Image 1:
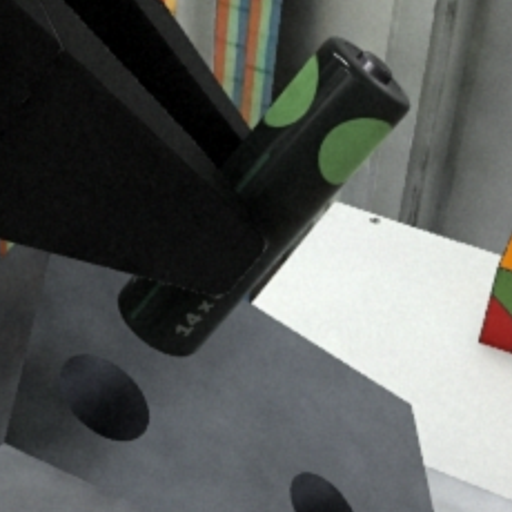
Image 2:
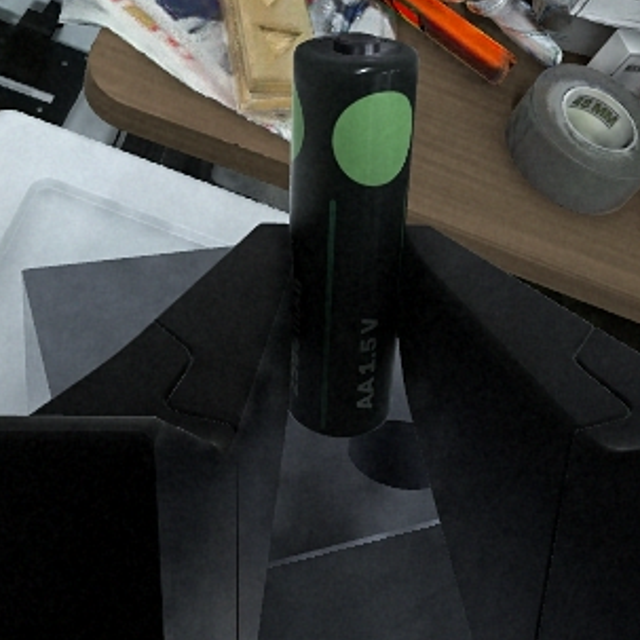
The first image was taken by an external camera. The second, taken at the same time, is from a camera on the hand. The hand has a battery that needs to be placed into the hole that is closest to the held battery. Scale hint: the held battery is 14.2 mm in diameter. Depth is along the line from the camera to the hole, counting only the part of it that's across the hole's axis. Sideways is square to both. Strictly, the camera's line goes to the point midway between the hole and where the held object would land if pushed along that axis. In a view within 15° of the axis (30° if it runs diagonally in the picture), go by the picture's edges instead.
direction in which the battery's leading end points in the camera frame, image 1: [-0.65, 0.68, 0.34]
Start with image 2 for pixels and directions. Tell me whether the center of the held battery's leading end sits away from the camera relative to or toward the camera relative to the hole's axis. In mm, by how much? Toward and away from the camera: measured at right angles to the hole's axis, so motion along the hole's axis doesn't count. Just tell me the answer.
3 mm toward
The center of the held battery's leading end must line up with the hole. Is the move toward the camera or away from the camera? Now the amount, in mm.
3 mm away
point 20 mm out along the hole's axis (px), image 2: x=416, y=325
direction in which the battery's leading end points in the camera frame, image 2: [-0.01, 0.93, 0.37]
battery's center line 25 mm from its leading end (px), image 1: x=259, y=203
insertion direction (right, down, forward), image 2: [-0.05, 0.95, 0.30]
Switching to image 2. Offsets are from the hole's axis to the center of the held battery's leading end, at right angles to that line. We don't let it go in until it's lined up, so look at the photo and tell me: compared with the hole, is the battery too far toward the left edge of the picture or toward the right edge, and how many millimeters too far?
Toward the left edge, 9 mm
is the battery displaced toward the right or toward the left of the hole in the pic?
toward the left
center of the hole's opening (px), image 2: x=401, y=452
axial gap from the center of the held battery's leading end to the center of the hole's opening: 8 mm
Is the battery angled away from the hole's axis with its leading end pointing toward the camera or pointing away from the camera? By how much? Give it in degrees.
4° away
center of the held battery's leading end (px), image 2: x=337, y=405
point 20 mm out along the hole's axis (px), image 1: x=193, y=310
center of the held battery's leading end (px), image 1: x=156, y=323
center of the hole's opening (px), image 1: x=105, y=396
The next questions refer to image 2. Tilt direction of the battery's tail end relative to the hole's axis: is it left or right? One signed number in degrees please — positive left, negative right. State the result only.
2
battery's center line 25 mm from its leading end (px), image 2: x=346, y=240
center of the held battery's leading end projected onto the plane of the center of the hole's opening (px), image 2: x=333, y=457
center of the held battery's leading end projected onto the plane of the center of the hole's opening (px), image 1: x=122, y=358
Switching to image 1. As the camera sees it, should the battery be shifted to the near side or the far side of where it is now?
the near side
